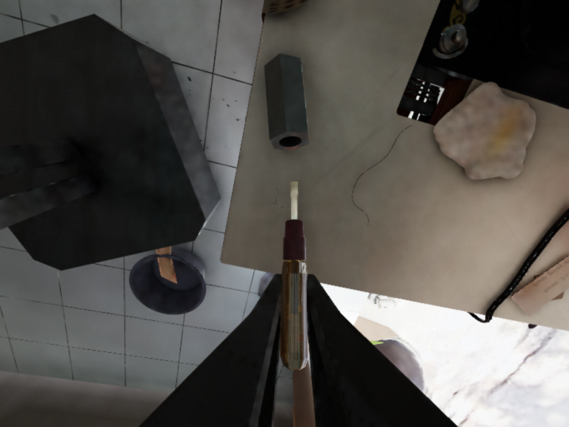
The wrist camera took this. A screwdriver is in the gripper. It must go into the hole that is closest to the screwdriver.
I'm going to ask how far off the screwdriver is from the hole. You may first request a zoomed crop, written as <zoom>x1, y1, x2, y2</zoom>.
<zoom>180, 120, 350, 290</zoom>
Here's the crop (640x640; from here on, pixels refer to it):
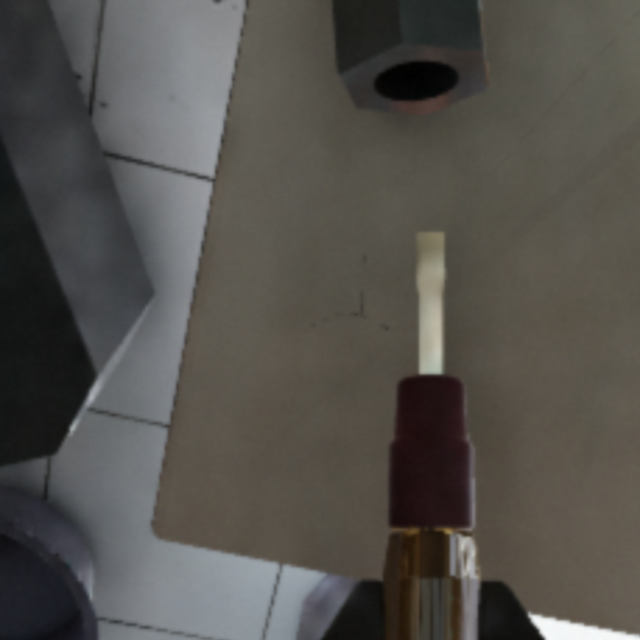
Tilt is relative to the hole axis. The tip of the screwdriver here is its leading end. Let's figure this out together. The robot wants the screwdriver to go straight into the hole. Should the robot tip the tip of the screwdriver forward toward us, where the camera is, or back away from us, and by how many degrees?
Forward toward us, 8 degrees.
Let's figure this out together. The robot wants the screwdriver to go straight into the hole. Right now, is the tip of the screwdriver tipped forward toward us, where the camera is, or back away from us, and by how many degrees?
Back away from us, 8 degrees.
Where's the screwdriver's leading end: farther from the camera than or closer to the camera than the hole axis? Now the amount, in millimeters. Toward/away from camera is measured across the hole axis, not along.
4.4 mm farther
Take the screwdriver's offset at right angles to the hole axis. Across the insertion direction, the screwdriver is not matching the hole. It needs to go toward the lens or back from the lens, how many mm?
Toward the lens, 4.4 mm.
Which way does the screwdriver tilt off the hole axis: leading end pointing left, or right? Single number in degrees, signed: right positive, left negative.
5
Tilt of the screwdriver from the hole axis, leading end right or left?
right
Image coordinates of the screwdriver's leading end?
(430, 232)
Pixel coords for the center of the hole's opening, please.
(416, 82)
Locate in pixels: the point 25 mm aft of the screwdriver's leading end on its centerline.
(430, 403)
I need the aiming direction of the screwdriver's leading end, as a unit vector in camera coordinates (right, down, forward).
[0.01, -0.96, 0.28]
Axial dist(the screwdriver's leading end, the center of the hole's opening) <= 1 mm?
no
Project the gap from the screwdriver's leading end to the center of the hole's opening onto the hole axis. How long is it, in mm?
21.0 mm
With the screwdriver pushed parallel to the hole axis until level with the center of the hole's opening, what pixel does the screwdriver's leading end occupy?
(418, 95)
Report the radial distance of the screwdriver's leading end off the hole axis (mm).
4.4
